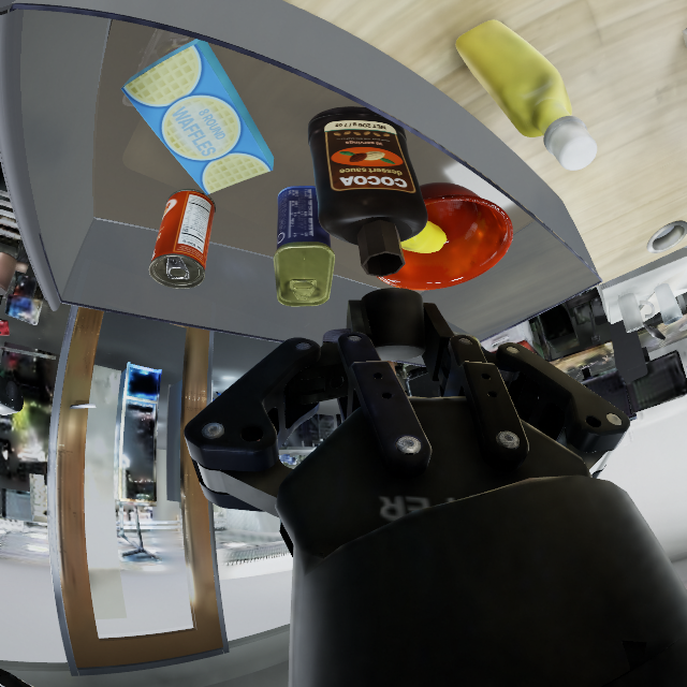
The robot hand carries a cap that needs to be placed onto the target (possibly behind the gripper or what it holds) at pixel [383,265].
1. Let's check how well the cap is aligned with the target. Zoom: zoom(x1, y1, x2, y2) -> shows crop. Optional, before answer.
zoom(270, 180, 530, 440)
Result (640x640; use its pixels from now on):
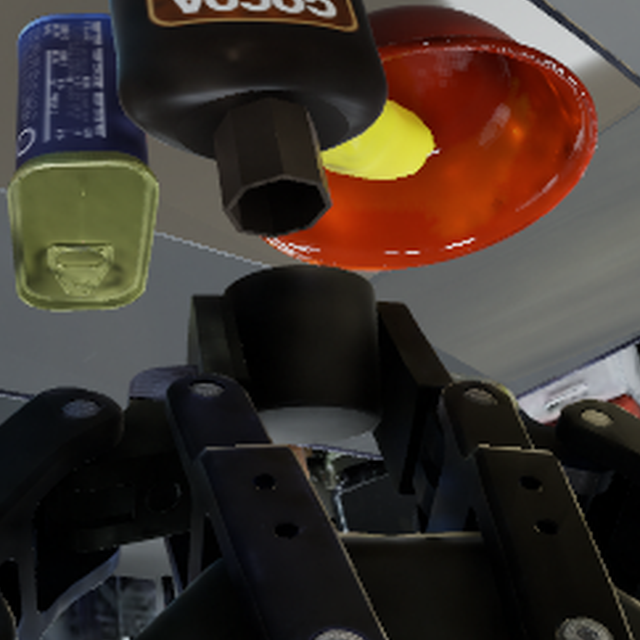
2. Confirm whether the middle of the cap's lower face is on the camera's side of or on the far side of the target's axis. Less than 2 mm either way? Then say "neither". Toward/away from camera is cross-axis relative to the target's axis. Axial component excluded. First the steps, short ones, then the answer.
Leading end at (298, 296), target at (278, 208)
Gap along the axis ≈ 32.4 mm
Pushed straight on, it lands at (275, 166)
Its miss has a component of 42.1 px towards the camera
Scale that way ≈ 2.62 px/mm
Offset = 42.1 / 2.62 = 16.1 mm
Answer: Camera's side
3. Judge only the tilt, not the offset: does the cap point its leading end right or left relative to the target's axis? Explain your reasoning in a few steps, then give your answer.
Leading end at (298, 296)
20 mm back along its center line: (301, 394)
If it were straight, that would be at (313, 390)
The difference has a component of 12.2 px left
At about 5.33 px/mm, that's 12.2 / 5.33 = 2.3 mm
Its back end leans asin(2.3 / 20) = 7° that way, so its leading end points right
Answer: Right
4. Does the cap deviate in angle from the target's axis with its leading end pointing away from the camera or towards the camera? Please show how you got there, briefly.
If it were straight, the cap would be seen about 61° from end-on
It's seen about 67° from end-on
Its back end leans 67 - 61 = 6° away from the camera, so its leading end points towards the camera
Answer: Towards
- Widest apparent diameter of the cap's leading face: 153 px
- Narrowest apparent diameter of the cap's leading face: 62 px
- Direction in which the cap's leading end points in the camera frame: [0.01, -0.96, 0.28]
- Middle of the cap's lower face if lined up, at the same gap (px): (299, 333)
